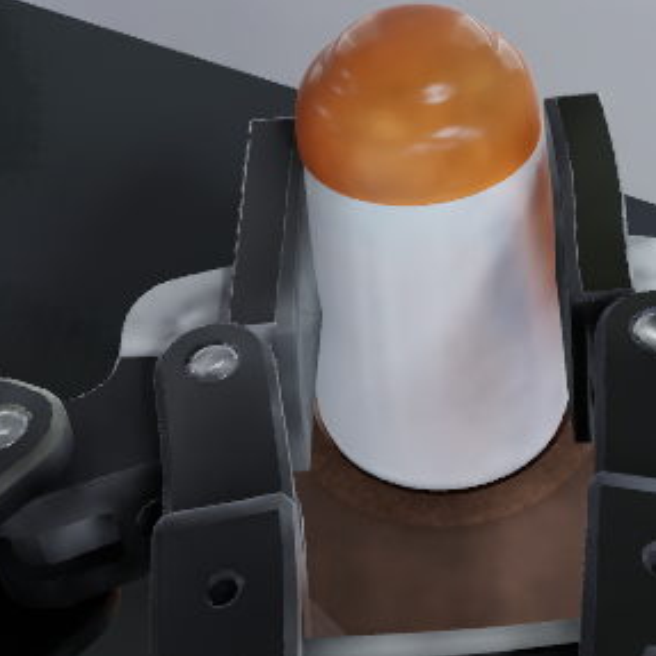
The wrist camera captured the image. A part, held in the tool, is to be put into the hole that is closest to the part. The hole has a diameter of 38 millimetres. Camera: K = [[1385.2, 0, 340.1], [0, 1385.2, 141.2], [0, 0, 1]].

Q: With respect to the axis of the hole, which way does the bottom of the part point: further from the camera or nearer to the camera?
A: Nearer

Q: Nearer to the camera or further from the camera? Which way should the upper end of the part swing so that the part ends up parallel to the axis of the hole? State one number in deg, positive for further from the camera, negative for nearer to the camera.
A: -10

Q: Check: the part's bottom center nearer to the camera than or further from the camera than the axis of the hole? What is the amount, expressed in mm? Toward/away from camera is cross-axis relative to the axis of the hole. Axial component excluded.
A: 7 mm nearer
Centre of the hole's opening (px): (442, 376)
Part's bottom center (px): (444, 403)
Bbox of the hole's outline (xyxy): [310, 272, 575, 494]
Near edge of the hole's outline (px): (452, 494)
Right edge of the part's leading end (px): (560, 394)
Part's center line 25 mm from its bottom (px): (431, 267)
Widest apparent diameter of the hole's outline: 266 px
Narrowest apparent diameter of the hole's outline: 222 px
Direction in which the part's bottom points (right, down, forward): [0.11, 0.80, 0.58]
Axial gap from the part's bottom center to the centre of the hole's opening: 4 mm
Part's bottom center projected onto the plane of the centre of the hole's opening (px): (445, 420)
